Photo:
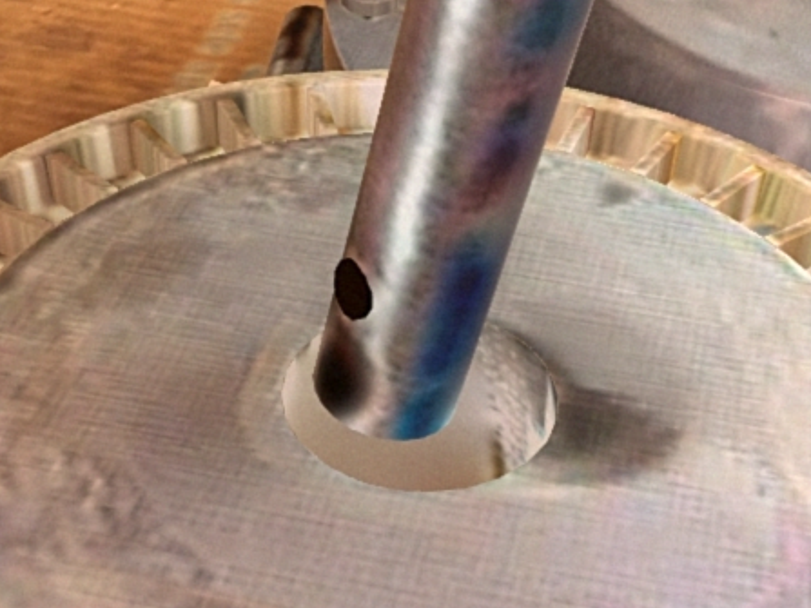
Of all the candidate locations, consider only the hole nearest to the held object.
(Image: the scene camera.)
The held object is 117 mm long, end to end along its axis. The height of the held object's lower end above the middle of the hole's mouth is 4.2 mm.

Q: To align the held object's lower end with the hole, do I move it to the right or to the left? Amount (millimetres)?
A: Right, 3.5 mm
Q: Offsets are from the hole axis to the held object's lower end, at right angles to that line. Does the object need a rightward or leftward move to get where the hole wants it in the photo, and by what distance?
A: Rightward, 3.5 mm
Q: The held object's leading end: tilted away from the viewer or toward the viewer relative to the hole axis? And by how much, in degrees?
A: 0°
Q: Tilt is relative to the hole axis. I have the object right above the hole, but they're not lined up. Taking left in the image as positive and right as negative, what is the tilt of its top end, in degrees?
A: -11°
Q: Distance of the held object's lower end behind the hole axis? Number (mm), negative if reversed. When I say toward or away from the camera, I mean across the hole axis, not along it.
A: -4.6
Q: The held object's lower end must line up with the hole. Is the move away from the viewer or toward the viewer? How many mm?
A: Away, 4.6 mm
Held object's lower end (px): [384, 391]
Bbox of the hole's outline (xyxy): [281, 308, 558, 492]
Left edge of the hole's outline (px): [281, 387]
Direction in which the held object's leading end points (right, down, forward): [-0.22, 0.72, 0.66]
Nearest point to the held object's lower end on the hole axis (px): [422, 361]
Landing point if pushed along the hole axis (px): [382, 424]
